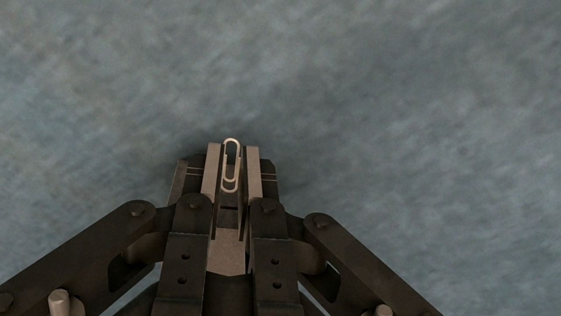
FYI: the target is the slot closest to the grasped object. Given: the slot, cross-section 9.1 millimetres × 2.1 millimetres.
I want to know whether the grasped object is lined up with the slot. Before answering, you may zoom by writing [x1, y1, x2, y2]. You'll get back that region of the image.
[180, 140, 280, 240]
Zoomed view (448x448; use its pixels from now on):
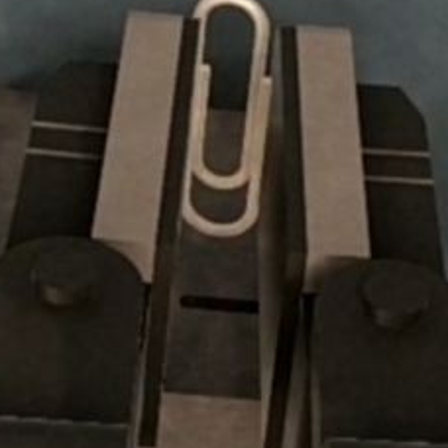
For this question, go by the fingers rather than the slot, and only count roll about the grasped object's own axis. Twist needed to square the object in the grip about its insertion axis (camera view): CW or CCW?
CCW
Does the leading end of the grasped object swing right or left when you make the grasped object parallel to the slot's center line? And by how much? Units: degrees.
0°
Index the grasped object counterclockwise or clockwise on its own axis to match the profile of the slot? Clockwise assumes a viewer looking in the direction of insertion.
Counterclockwise
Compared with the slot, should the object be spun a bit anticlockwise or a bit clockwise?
anticlockwise
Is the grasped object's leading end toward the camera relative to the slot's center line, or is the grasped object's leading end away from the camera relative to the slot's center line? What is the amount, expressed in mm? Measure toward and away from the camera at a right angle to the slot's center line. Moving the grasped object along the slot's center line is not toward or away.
4.4 mm away
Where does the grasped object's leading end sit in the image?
(214,234)
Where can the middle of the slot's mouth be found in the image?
(225,304)
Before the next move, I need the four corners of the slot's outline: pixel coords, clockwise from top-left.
(180,294), (270,302), (270,315), (178,307)
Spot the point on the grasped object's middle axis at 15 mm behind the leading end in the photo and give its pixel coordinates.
(227,112)
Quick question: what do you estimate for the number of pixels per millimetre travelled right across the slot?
10.1
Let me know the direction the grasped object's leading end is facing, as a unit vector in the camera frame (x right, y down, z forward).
[-0.14, 0.82, 0.55]
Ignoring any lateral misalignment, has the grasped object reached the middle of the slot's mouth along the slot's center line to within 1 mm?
No
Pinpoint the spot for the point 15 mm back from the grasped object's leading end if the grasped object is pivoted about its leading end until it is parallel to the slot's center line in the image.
(226,110)
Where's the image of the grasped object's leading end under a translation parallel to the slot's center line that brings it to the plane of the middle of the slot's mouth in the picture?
(210,275)
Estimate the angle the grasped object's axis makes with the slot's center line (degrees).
1
